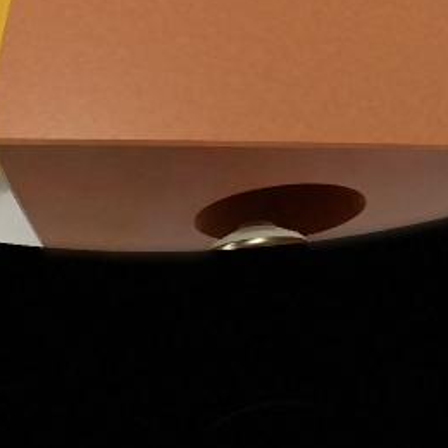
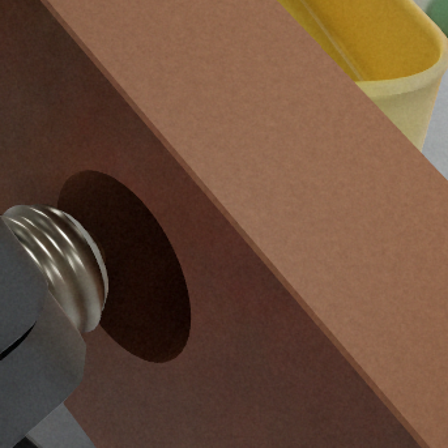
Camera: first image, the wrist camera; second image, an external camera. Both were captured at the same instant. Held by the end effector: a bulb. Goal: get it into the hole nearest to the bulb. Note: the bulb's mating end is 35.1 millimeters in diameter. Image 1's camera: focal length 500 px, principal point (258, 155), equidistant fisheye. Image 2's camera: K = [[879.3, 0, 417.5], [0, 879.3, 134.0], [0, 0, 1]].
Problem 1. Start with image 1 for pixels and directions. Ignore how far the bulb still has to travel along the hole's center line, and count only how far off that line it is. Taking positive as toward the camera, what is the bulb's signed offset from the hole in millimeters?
+2 mm
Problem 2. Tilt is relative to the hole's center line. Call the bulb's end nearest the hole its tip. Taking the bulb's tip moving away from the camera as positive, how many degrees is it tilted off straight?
-3°
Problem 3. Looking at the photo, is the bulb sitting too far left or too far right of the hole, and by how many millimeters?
Too far left, 5 mm
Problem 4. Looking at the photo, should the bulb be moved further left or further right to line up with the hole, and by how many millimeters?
Further right, 5 mm
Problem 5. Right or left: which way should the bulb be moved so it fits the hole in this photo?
right
